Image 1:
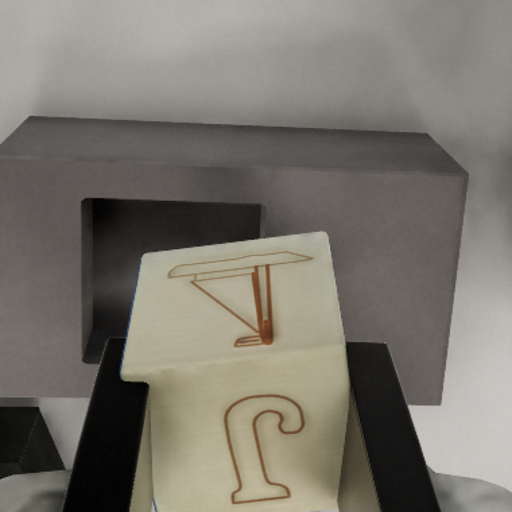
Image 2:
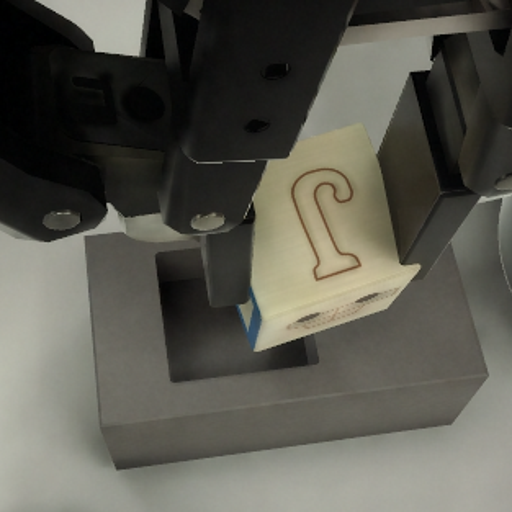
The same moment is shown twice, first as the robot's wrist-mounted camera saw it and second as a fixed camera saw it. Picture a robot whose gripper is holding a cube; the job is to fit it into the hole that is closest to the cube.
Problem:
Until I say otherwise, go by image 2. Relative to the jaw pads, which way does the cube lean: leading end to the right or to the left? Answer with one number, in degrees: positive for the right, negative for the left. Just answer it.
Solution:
+0.6
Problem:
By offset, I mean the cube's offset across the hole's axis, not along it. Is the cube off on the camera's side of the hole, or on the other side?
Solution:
the other side
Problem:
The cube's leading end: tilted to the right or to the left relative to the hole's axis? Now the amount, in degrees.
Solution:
left, 2.1°
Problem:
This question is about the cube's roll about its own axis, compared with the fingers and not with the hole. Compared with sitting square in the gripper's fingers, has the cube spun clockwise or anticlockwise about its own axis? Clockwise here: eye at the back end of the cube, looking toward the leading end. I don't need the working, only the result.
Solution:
anticlockwise
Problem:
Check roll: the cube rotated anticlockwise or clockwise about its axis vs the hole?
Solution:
anticlockwise
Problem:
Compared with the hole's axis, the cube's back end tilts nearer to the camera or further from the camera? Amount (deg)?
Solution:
nearer, 11.8°
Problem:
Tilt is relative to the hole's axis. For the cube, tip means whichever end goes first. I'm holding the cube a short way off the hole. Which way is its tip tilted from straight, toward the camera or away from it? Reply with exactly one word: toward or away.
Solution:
away
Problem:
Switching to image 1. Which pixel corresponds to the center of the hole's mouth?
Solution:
[172, 285]
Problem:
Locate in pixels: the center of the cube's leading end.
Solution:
[246, 315]
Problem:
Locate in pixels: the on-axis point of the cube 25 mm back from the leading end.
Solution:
[246, 420]
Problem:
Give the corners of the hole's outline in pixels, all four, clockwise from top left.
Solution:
[81, 197], [266, 204], [257, 368], [81, 363]
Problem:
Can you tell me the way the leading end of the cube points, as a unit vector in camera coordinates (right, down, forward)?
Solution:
[-0.03, -0.47, 0.88]
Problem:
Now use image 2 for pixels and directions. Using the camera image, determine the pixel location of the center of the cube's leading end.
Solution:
[296, 265]
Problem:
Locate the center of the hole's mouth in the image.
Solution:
[234, 306]
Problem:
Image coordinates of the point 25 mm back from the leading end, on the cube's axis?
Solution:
[311, 226]
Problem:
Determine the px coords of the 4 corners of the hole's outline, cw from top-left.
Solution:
[154, 252], [294, 236], [320, 364], [170, 383]
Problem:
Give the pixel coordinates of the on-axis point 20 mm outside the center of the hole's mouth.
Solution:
[236, 263]
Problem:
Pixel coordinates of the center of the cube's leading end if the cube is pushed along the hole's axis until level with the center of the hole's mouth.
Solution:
[291, 296]
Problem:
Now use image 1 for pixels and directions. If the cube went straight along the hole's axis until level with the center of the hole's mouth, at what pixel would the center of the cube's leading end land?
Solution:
[244, 283]
